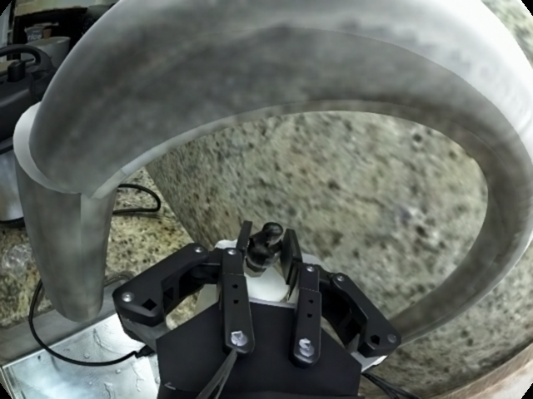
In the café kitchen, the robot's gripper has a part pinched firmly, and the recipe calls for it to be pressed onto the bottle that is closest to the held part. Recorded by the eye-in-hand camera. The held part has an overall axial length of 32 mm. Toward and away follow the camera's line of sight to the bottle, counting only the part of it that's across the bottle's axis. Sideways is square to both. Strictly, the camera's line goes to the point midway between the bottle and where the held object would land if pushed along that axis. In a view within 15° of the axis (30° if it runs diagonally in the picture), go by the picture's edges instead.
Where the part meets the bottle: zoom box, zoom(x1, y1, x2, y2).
zoom(200, 200, 300, 300)
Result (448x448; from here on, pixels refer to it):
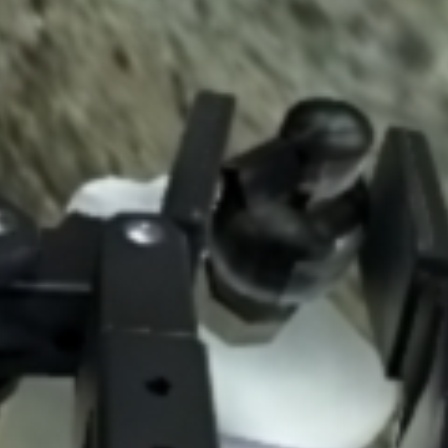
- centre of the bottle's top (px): (255, 277)
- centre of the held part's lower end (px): (278, 248)
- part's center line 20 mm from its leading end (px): (310, 172)
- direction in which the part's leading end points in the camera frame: [-0.26, 0.76, 0.59]
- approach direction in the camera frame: [-0.37, 0.70, 0.61]
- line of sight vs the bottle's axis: 37 deg
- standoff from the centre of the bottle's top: 0.011 m
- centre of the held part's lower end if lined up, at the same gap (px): (276, 246)
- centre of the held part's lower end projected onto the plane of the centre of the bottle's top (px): (257, 279)
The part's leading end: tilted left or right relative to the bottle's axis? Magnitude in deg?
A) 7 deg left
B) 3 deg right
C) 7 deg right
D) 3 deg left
C
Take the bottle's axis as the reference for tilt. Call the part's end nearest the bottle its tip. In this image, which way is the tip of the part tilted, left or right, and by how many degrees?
Right, 7 degrees
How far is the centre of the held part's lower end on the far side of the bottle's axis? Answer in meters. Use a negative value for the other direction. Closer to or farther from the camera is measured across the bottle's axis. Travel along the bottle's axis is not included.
0.000
